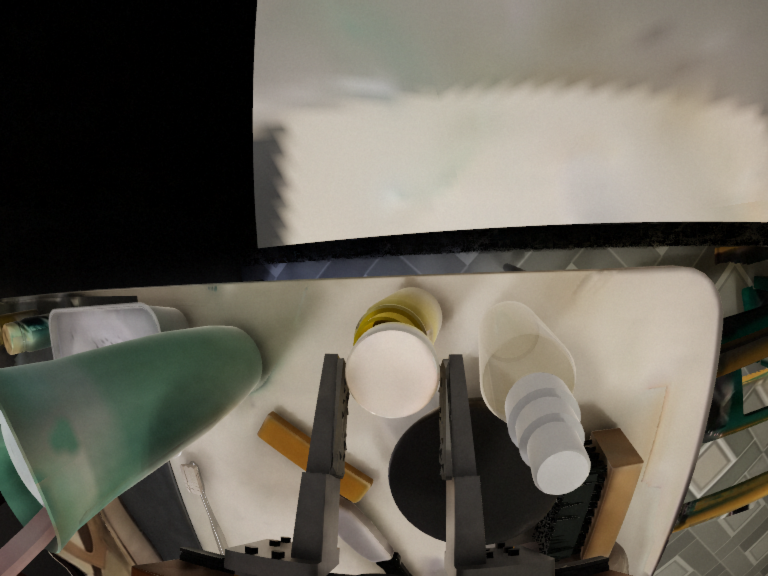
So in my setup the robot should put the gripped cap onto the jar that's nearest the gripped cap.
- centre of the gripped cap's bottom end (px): (394, 365)
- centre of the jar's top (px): (384, 348)
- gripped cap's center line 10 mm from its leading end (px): (392, 372)
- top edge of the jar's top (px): (384, 316)
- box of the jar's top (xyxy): [353, 316, 416, 378]
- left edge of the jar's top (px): (353, 346)
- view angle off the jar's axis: 20°
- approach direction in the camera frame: [0.23, -0.10, 0.97]
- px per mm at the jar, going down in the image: 2.4
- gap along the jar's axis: 16.1 mm
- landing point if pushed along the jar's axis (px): (402, 353)
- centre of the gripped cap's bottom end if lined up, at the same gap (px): (373, 359)
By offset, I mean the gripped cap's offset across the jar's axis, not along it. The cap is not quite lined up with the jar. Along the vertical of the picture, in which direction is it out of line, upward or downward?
Downward
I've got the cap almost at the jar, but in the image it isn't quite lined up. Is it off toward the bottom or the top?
bottom
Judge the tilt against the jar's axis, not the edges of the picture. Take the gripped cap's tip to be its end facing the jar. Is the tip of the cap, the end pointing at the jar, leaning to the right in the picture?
No
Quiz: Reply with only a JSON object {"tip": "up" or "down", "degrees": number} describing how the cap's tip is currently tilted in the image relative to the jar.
{"tip": "down", "degrees": 5}
